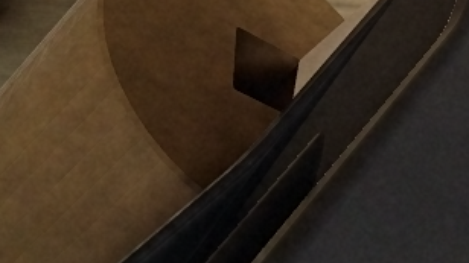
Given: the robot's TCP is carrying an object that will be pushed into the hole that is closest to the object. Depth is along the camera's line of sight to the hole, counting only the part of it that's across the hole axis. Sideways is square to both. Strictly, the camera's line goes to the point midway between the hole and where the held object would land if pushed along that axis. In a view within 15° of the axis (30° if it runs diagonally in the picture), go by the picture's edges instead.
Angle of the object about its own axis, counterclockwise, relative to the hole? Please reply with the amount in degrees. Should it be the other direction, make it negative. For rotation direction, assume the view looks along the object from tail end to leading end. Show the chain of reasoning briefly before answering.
Across its leading end, its midline runs from (293, 85) to (353, 125)
Matched to the hole, that would run from (293, 89) to (353, 121)
So it's rolled about 8° clockwise
Answer: -8
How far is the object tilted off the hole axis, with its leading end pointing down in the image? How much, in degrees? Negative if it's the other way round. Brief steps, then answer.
Leading end at (324, 105)
10 mm back along its center line: (374, 63)
If it were straight, that would be at (374, 63)
The difference has a component of 0.8 px down in the image
At about 7.86 px/mm, that's 0.8 / 7.86 = 0.1 mm
Its tail end leans asin(0.1 / 10) = 1° that way, so its leading end points up in the image
Answer: -1
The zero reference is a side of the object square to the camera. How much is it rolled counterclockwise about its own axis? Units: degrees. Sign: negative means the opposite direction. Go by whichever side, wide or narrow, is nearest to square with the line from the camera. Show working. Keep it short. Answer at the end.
Across its leading end, its midline runs from (293, 85) to (353, 125)
Square to the camera, that would run from (299, 76) to (349, 135)
So it's rolled about 28° counterclockwise
Answer: 28
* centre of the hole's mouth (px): (269, 73)
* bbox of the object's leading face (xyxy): [289, 59, 356, 153]
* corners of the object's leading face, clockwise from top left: (298, 59), (356, 98), (351, 153), (289, 113)
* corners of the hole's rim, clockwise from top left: (236, 25), (302, 61), (303, 123), (232, 88)
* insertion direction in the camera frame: [-0.67, 0.59, 0.44]
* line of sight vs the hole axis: 54°
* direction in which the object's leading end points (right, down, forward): [-0.68, 0.58, 0.43]
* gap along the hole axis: 5.5 mm
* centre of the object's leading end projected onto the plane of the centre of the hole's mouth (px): (298, 127)
